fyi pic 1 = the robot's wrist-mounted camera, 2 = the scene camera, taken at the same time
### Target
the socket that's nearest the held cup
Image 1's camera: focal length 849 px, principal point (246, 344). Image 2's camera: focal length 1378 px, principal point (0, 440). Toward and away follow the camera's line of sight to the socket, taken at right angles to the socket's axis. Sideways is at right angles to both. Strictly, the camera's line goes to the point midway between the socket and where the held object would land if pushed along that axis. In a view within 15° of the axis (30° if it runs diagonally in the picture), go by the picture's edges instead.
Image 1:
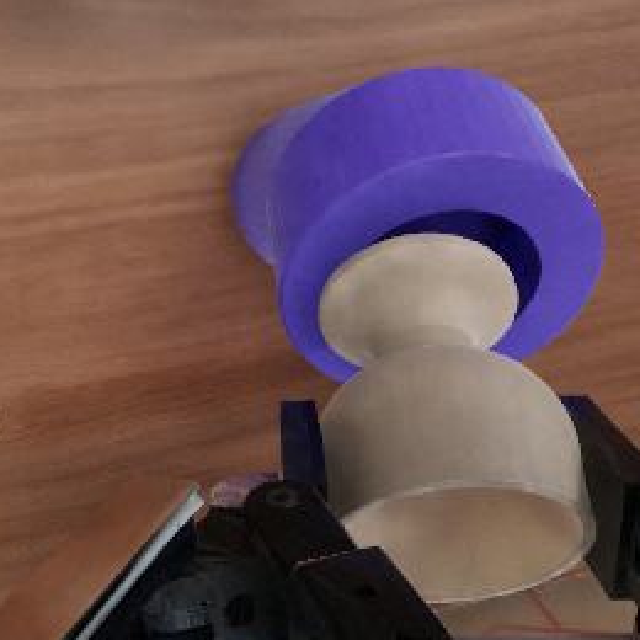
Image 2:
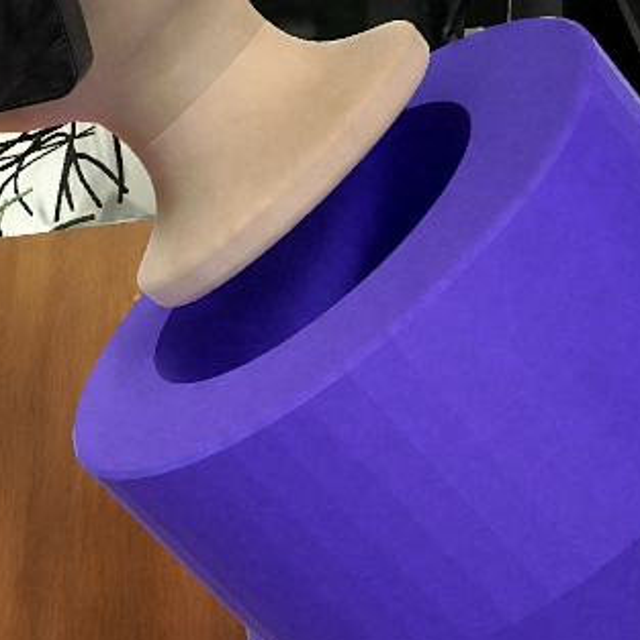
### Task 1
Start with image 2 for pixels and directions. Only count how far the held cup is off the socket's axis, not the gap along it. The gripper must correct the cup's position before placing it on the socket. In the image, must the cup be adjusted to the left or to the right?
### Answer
To the left
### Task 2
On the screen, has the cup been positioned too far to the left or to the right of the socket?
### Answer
It has been positioned too far to the right.
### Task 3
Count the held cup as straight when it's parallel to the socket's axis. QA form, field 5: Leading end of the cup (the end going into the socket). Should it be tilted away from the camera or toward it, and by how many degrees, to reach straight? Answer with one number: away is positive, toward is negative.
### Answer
6°
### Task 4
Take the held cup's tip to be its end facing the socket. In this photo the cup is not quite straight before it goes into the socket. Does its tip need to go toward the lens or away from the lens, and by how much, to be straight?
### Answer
Away from the lens, 6°
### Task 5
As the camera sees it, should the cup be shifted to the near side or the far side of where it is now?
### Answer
the near side
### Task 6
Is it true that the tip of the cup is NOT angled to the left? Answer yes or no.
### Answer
yes
